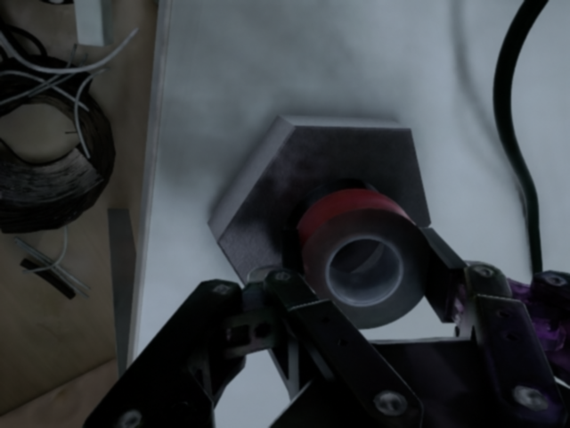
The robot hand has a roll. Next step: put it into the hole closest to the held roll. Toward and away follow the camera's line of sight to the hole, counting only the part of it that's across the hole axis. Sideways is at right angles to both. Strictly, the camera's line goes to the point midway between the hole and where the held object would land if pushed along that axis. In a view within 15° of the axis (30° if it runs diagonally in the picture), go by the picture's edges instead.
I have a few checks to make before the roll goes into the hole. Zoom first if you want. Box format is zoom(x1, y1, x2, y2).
zoom(230, 120, 440, 330)
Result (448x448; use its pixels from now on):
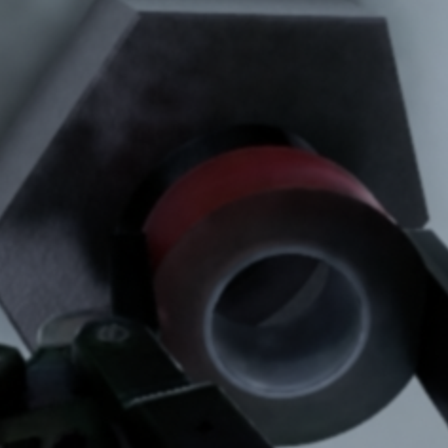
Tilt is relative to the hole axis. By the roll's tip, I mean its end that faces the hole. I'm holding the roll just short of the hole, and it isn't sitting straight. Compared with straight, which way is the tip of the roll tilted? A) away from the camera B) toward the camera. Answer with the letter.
A
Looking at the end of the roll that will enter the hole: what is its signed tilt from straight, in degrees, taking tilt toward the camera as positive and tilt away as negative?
-20.0°
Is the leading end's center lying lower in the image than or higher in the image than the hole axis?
higher
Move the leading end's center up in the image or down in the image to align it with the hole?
down
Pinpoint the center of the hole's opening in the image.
(228, 239)
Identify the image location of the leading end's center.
(263, 266)
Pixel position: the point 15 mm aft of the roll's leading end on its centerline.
(277, 299)
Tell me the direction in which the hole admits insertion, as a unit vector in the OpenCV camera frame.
[-0.38, -0.43, 0.82]
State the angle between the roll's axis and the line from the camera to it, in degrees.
26.3
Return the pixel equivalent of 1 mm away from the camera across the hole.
3.5
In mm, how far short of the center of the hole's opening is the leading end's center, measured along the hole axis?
13.4 mm
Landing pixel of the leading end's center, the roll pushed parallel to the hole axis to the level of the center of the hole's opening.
(231, 235)
